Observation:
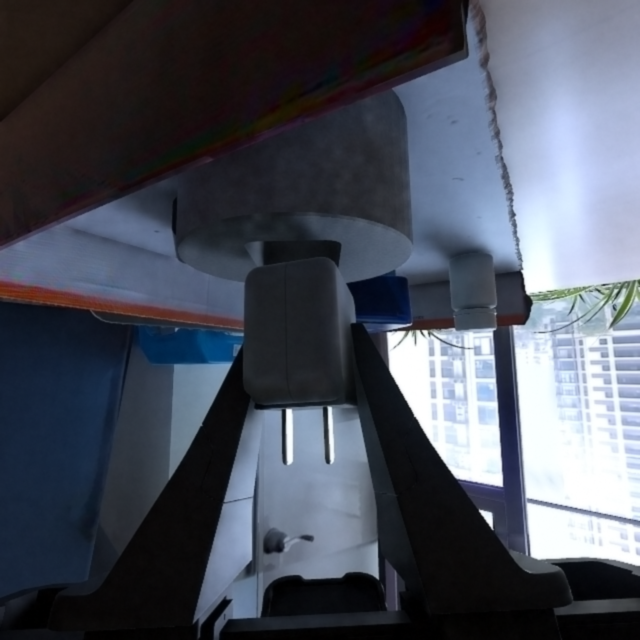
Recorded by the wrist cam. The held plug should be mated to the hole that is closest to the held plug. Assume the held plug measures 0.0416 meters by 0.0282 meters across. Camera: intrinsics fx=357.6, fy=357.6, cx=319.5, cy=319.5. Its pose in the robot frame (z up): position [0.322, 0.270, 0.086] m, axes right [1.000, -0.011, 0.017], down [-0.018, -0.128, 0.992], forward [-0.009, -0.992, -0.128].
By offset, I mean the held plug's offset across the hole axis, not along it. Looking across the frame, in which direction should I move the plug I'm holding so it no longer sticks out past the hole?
To the left.
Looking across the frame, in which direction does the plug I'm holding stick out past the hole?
To the right.
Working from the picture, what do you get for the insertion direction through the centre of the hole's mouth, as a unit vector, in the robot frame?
[0.00, 0.00, -1.00]
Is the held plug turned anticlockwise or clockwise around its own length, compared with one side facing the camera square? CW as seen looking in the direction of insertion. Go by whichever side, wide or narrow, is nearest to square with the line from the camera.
anticlockwise
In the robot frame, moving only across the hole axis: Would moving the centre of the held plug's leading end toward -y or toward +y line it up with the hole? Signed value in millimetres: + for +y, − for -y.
-7
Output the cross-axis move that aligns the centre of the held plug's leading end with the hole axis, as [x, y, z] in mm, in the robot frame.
[-3.2, -7.0, 0.0]
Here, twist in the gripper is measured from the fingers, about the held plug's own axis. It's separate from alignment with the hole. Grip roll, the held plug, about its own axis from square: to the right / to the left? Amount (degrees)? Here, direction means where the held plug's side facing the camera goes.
left, 15°
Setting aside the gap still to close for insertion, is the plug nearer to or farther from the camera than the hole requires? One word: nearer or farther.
nearer
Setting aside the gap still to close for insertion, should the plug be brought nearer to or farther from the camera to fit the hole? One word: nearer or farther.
farther
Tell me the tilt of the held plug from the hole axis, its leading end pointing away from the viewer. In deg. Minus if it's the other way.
9
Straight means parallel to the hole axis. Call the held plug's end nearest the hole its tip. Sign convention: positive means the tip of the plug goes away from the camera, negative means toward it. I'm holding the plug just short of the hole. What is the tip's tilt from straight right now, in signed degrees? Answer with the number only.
9
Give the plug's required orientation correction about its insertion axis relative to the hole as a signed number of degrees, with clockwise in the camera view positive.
14°
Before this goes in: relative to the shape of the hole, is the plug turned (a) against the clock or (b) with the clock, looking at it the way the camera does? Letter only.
a
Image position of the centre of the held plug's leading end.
[305, 279]
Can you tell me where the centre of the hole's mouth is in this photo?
[297, 261]
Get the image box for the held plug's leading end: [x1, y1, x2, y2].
[247, 251, 350, 300]
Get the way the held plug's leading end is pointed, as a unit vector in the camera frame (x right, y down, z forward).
[-0.04, -0.96, 0.28]
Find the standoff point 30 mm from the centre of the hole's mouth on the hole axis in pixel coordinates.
[297, 344]
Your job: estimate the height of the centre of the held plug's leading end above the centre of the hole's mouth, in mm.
8 mm
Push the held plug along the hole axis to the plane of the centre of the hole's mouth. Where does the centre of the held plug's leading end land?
[304, 255]
